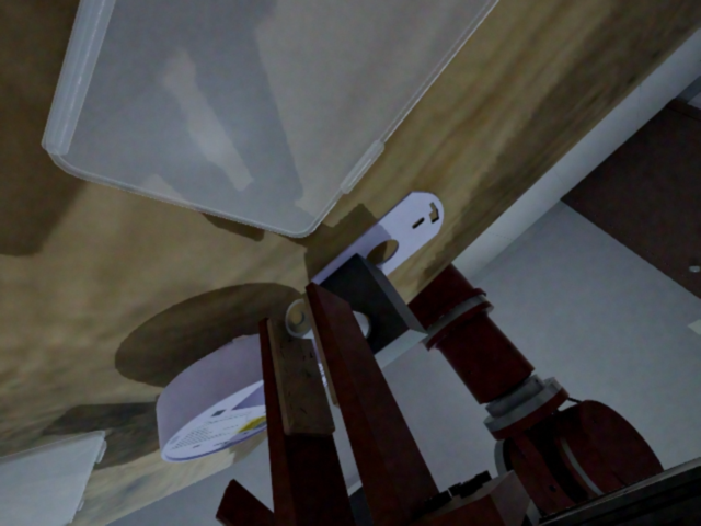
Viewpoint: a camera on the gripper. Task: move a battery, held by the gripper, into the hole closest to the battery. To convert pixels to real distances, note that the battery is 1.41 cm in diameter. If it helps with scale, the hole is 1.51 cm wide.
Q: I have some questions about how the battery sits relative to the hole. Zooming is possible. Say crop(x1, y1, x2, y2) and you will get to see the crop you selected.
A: crop(300, 260, 410, 370)
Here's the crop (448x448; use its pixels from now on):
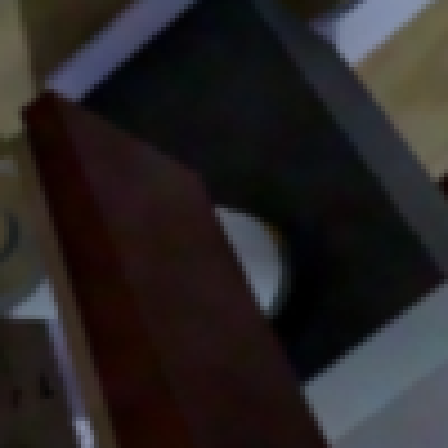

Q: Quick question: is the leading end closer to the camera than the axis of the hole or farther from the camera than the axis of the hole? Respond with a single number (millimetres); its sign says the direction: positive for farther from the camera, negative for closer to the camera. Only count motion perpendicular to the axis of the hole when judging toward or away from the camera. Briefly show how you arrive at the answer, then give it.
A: Leading end at (242, 272), hole at (256, 298)
Gap along the axis ≈ 4.5 mm
Pushed straight in, it lands at (257, 275)
Its miss has a component of 2.8 px farther from the camera
Scale that way ≈ 7.13 px/mm
Offset = 2.8 / 7.13 = 0.4 mm
Final answer: 0.4

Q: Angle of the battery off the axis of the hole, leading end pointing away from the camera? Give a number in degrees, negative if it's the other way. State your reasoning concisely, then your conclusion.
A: Leading end at (242, 272)
30 mm back along its center line: (109, 252)
If it were straight, that would be at (117, 245)
The difference has a component of 6.3 px farther from the camera
At about 8.24 px/mm, that's 6.3 / 8.24 = 0.8 mm
Its back end leans asin(0.8 / 30) = 2° that way, so its leading end points closer to the camera
Final answer: -2
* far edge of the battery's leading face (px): (194, 263)
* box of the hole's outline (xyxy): [203, 238, 311, 359]
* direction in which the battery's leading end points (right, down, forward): [0.48, 0.26, 0.84]
